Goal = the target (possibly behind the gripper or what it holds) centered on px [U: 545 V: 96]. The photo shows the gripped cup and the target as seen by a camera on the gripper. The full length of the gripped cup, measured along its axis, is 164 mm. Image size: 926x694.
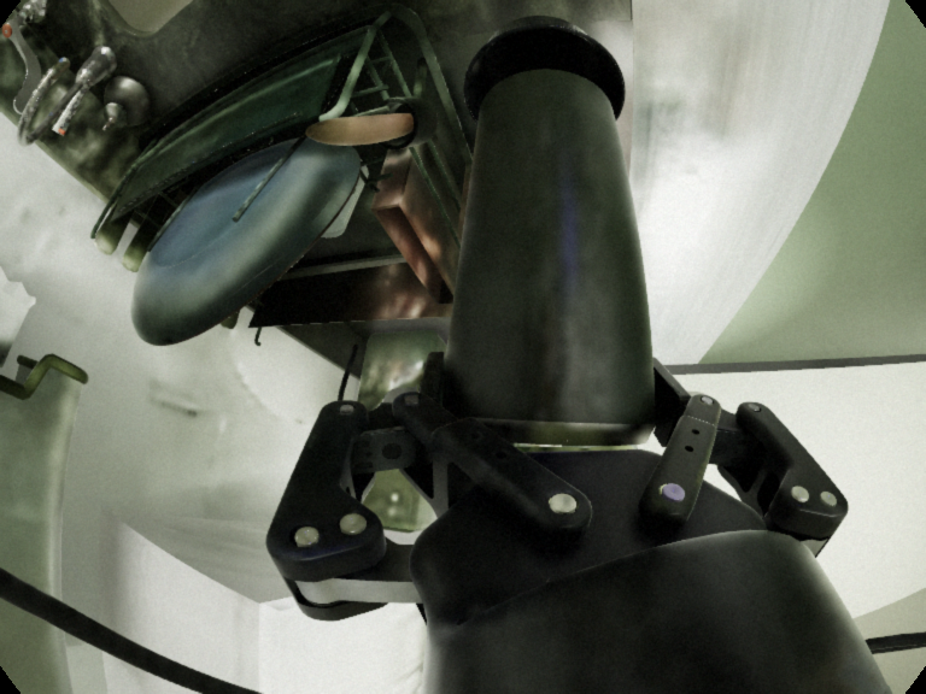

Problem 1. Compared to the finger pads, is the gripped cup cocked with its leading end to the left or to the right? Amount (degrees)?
right, 2°
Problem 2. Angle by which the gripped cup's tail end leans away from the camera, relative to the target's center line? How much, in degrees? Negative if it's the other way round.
11
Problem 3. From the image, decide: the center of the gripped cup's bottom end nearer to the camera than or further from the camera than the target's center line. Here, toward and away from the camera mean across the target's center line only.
further
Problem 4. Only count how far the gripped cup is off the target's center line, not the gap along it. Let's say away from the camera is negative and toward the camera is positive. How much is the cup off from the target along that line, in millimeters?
-9.0 mm
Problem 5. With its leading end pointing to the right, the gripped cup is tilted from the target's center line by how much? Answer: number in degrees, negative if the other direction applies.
2
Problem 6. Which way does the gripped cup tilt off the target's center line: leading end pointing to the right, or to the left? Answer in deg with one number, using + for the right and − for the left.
2
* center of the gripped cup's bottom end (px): (546, 119)
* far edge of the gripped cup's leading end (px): (551, 159)
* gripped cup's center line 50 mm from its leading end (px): (550, 194)
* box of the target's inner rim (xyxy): [467, 29, 620, 152]
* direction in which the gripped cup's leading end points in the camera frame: [0.07, -0.98, 0.19]
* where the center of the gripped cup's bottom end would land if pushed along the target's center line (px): (545, 109)
